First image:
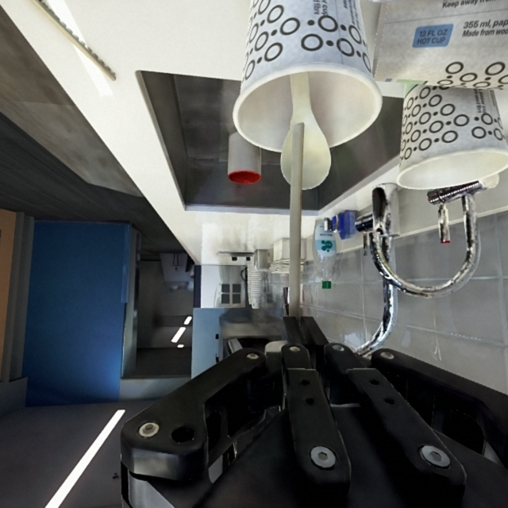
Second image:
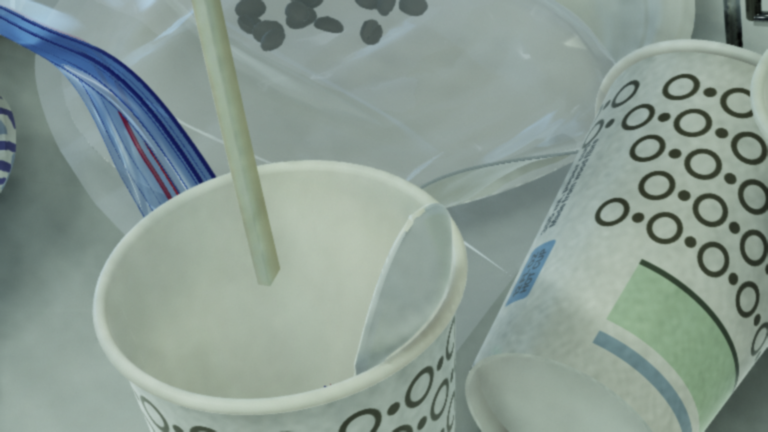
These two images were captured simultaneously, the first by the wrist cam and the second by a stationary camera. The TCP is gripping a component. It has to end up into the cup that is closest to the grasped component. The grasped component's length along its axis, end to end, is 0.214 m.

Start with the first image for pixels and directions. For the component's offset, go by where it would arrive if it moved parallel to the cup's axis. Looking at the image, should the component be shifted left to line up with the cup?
No

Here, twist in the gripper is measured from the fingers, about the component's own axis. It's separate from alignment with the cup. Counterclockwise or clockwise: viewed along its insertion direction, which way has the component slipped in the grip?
It has slipped counterclockwise in the grip.

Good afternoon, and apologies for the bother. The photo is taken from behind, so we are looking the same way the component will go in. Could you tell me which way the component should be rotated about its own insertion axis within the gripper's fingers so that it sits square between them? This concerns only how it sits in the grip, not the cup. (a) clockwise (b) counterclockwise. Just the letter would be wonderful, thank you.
a

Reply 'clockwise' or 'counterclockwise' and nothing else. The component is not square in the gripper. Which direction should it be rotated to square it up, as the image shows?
clockwise
